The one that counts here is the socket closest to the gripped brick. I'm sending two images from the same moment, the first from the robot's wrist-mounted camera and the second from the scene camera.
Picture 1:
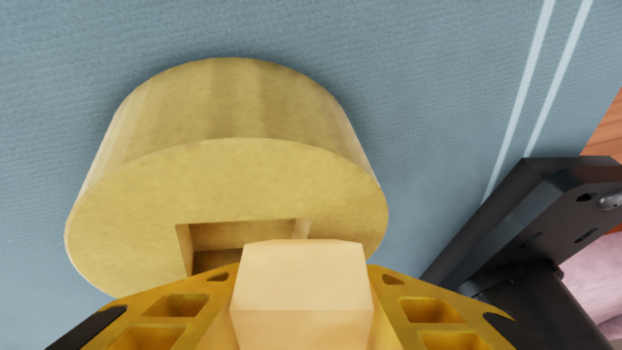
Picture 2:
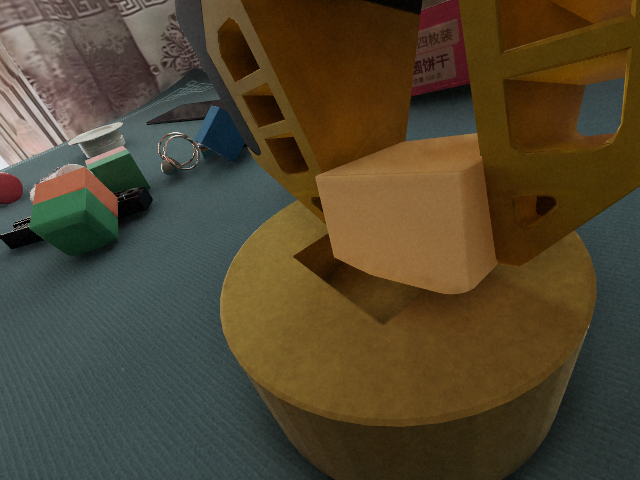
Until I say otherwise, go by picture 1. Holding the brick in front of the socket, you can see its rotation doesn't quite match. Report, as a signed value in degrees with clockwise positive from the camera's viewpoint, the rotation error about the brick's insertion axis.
-9 degrees

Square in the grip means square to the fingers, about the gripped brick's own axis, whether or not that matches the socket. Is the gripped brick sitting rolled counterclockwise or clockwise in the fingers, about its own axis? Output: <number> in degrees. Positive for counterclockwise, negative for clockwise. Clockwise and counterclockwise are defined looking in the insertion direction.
0

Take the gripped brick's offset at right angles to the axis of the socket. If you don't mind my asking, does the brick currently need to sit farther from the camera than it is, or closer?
closer

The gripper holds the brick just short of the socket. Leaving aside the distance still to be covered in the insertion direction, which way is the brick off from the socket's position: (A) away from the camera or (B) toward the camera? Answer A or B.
A

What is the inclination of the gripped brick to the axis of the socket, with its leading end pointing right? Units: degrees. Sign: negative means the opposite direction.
+11

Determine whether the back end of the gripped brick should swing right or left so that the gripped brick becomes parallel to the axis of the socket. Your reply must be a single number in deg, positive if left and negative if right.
-11

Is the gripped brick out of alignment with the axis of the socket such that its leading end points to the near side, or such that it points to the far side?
far side

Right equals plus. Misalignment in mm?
17.7 mm

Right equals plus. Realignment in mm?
-17.7 mm
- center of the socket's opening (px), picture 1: x=246, y=255
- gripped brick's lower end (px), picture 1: x=304, y=266
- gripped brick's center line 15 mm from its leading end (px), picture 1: x=303, y=311
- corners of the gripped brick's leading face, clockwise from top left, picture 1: x=256, y=236, x=350, y=236, x=345, y=292, x=265, y=292
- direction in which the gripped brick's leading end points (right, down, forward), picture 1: [0.00, -0.58, 0.82]
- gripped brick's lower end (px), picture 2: x=435, y=257
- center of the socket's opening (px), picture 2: x=381, y=248
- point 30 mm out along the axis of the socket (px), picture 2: x=365, y=145
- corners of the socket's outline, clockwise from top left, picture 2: x=292, y=256, x=381, y=199, x=484, y=238, x=382, y=325
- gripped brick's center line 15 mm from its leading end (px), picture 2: x=428, y=194
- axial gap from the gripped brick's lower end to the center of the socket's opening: 5.8 mm
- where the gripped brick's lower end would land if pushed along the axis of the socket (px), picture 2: x=436, y=276
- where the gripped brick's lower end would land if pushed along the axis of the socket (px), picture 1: x=301, y=250
